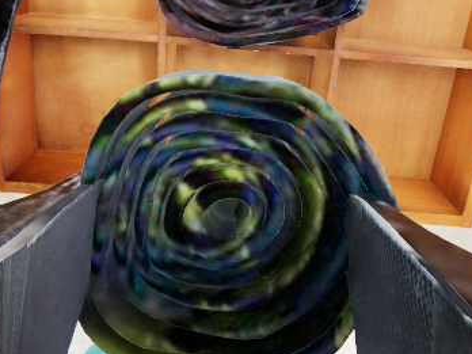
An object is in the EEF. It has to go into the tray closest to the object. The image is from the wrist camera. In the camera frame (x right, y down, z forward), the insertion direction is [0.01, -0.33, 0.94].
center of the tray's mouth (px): [242, 128]
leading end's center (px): [228, 173]
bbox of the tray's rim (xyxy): [160, 42, 333, 204]
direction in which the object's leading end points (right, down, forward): [0.01, -0.14, 0.99]
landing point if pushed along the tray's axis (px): [229, 124]
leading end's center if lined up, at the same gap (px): [245, 178]
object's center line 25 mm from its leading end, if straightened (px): [228, 206]
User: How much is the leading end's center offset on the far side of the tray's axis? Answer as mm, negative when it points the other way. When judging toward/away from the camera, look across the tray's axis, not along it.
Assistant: -3
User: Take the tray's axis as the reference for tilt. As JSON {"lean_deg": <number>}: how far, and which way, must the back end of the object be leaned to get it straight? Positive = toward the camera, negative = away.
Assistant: {"lean_deg": -11.0}
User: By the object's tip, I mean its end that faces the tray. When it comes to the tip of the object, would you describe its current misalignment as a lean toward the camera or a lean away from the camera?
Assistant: Away
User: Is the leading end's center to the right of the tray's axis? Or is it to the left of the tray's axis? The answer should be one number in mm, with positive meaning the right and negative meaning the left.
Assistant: -6
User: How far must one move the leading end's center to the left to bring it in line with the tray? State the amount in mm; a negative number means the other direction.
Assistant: -6
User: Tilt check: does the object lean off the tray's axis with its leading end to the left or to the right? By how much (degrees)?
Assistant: 0.2 degrees left
